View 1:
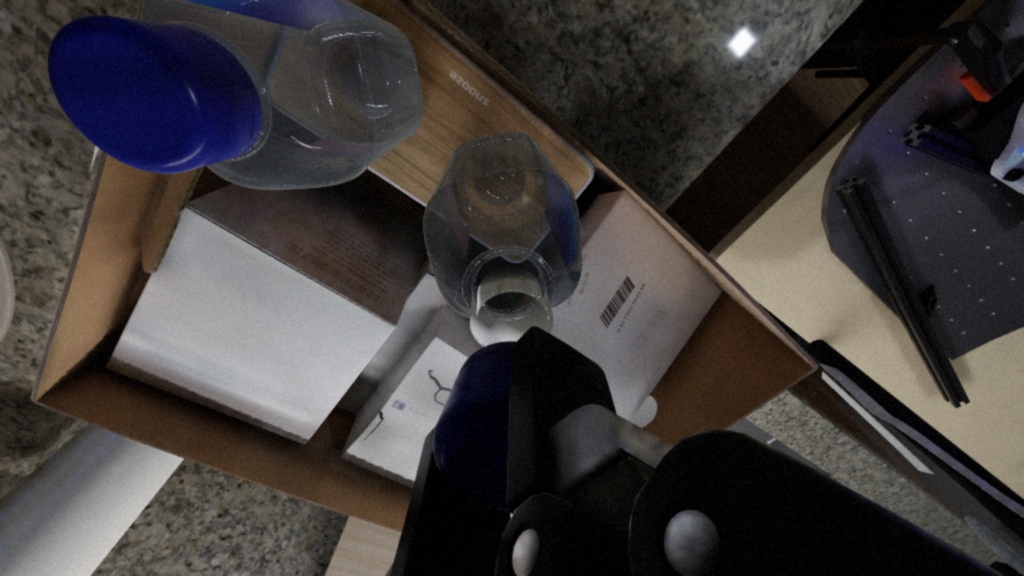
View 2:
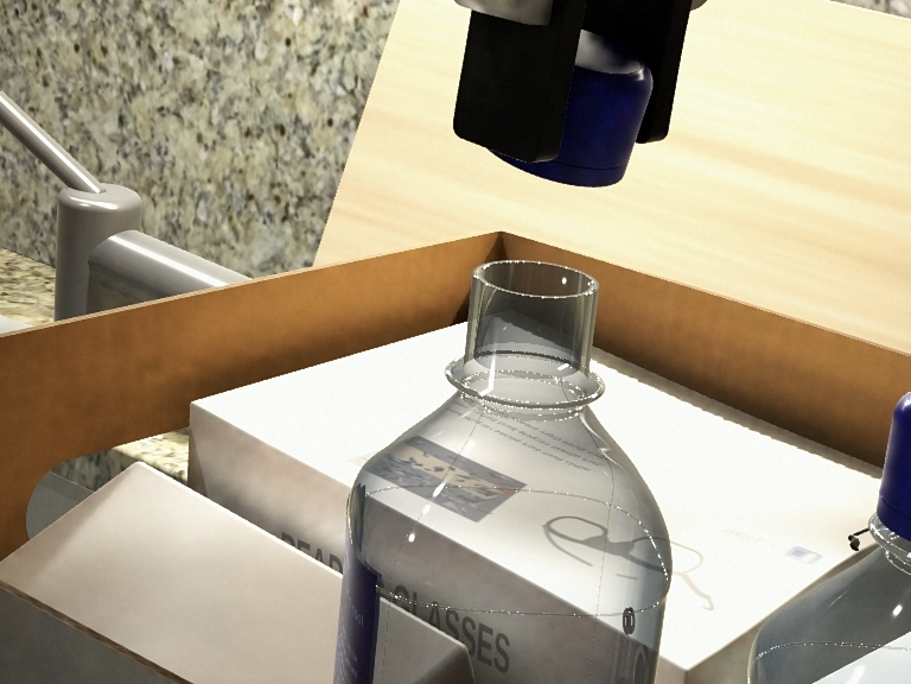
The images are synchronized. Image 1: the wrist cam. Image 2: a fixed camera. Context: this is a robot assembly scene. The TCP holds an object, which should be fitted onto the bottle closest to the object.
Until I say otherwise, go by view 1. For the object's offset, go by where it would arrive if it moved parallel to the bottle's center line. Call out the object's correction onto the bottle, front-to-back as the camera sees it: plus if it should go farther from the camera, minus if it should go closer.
-4.0 mm
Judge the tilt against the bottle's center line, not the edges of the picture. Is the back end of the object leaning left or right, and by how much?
Left, 11°
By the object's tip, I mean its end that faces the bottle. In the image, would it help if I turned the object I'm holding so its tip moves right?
No
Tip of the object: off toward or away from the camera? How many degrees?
Away, 8°
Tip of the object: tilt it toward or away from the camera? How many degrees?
Toward, 8°
